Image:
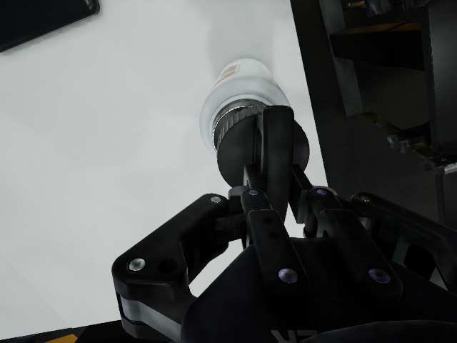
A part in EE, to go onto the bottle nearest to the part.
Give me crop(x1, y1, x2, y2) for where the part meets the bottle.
crop(170, 20, 350, 200)
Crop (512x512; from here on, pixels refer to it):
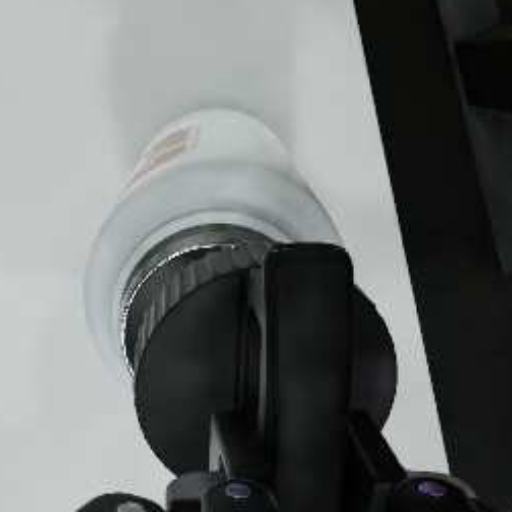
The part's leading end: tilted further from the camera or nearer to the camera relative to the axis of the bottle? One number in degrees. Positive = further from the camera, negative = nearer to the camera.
-2
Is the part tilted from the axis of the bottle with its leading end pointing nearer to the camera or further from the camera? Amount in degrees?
Nearer, 2°
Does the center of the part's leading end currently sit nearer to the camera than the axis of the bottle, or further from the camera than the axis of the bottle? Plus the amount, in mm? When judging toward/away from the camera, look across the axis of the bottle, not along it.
Further, 3.4 mm
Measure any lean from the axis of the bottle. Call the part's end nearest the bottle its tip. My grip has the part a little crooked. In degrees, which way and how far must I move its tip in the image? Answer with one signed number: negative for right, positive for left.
-6°
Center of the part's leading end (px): (254, 359)
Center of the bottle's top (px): (216, 339)
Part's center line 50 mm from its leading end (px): (286, 448)
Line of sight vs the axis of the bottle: 21°
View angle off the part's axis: 26°
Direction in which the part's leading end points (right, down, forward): [-0.04, -0.49, 0.87]
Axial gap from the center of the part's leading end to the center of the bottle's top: 9.2 mm
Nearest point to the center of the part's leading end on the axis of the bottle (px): (216, 350)
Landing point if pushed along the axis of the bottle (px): (252, 347)
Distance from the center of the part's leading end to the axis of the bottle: 11.0 mm
